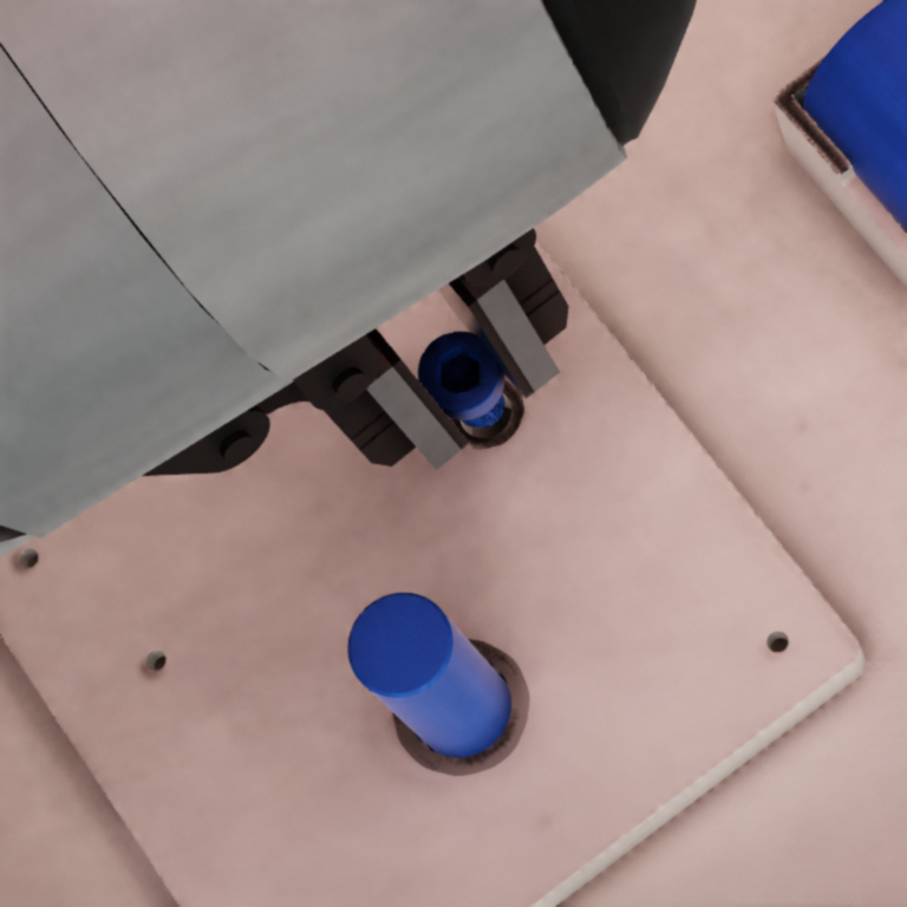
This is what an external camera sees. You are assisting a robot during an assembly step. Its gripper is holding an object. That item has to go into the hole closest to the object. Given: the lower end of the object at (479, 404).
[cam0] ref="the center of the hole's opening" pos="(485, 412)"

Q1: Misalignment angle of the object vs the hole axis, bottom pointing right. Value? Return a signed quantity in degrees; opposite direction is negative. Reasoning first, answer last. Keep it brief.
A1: Bottom at (479, 404)
20 mm back along its center line: (464, 380)
If it were straight, that would be at (452, 363)
The difference has a component of 12.0 px right
At about 6.23 px/mm, that's 12.0 / 6.23 = 1.9 mm
Its back end leans asin(1.9 / 20) = 5° that way, so its bottom points left
So: -5

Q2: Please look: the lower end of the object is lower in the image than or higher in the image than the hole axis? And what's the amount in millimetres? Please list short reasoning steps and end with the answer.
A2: Bottom at (479, 404), hole at (485, 412)
Gap along the axis ≈ 3.5 mm
Pushed straight in, it lands at (484, 411)
Its miss has a component of 1.6 px up in the image
Scale that way ≈ 5.75 px/mm
Offset = 1.6 / 5.75 = 0.3 mm
So: higher, 0.3 mm

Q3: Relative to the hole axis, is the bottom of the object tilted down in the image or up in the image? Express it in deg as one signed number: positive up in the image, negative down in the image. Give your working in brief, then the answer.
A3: Bottom at (479, 404)
20 mm back along its center line: (464, 380)
If it were straight, that would be at (452, 363)
The difference has a component of 17.9 px down in the image
At about 5.99 px/mm, that's 17.9 / 5.99 = 3.0 mm
Its back end leans asin(3.0 / 20) = 9° that way, so its bottom points up in the image
So: 9

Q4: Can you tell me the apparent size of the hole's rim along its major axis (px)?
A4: 53 px

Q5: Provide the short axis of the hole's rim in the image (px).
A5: 49 px

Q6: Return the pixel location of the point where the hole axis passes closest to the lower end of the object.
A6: (480, 405)
